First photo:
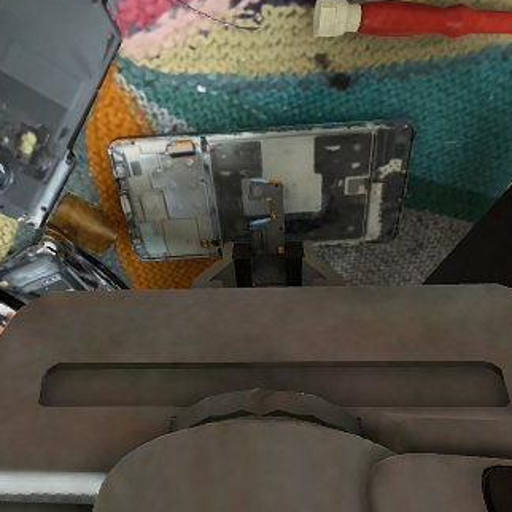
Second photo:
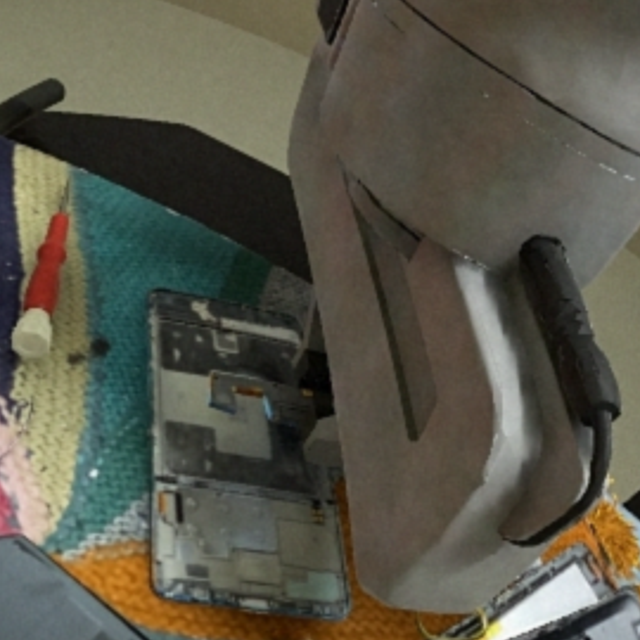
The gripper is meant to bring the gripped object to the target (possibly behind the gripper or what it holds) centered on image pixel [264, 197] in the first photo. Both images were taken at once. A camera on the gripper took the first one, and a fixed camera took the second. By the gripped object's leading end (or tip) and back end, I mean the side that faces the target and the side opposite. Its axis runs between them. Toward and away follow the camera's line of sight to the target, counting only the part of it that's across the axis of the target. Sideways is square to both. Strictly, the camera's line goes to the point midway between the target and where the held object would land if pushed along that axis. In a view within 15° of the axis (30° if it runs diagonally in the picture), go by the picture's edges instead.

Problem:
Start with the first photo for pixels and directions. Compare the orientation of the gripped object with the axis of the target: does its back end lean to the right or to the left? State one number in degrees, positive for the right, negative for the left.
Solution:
-3
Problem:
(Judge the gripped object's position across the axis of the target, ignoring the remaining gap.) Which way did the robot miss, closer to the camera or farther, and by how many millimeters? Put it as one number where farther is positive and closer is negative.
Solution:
+13 mm
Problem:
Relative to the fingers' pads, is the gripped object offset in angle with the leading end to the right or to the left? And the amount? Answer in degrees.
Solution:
Hard to tell from this view: probably between 56° left and 7° right. A closer look or another angle would help.
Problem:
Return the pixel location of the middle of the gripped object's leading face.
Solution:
[268, 236]
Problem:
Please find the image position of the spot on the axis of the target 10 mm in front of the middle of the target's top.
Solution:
[265, 207]
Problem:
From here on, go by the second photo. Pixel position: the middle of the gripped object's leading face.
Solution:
[290, 407]
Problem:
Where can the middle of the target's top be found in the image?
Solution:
[243, 430]
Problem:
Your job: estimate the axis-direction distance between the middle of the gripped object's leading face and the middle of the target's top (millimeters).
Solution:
18 mm
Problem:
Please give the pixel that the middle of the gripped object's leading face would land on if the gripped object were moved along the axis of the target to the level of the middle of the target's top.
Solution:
[273, 434]
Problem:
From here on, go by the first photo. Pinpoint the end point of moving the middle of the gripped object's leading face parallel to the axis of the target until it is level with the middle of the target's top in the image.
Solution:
[266, 217]
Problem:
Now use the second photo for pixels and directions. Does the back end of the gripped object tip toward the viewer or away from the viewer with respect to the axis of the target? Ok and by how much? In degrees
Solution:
toward, 3°
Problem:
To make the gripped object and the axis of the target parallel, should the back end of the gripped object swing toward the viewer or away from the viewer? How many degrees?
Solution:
away, 3°
